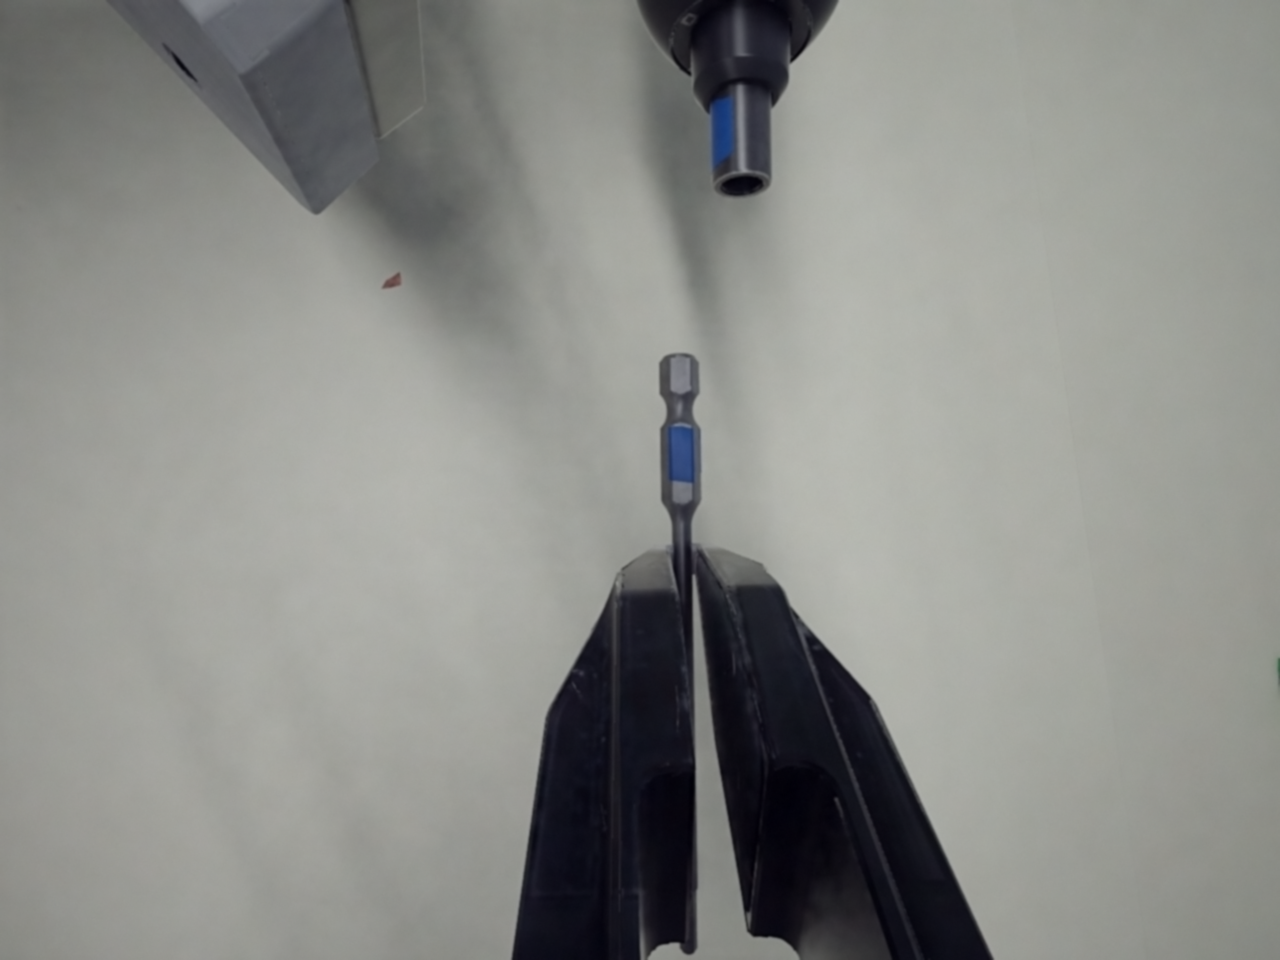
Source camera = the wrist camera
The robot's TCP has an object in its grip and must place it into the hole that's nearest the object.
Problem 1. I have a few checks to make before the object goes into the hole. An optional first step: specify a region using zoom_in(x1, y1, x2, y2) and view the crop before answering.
zoom_in(460, 10, 940, 490)
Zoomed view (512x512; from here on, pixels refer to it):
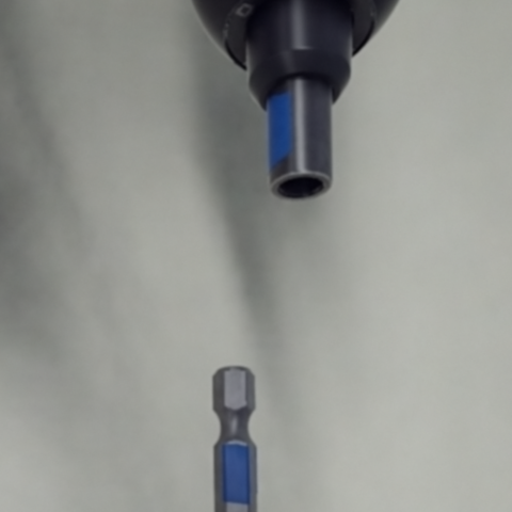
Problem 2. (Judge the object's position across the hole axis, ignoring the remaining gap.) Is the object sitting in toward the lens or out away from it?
out
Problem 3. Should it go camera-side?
Yes.
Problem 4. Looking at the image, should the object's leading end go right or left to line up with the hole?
Right
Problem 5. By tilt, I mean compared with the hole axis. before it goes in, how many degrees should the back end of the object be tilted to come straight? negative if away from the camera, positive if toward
-4°
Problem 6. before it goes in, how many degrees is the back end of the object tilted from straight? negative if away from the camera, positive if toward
+4°
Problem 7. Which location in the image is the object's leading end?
(233, 369)
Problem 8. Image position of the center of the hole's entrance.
(300, 187)
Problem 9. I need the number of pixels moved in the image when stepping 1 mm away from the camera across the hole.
2.8
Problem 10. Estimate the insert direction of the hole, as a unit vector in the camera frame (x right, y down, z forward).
[-0.02, -1.00, -0.02]
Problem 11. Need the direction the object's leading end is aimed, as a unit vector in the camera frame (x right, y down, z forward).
[-0.01, -1.00, 0.06]
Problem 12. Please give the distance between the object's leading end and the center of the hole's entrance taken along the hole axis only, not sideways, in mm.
29 mm
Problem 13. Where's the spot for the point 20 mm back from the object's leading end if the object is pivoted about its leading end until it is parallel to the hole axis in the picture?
(235, 490)
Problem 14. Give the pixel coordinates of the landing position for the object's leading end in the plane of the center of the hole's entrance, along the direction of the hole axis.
(230, 195)
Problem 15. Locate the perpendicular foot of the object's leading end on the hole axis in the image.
(303, 365)
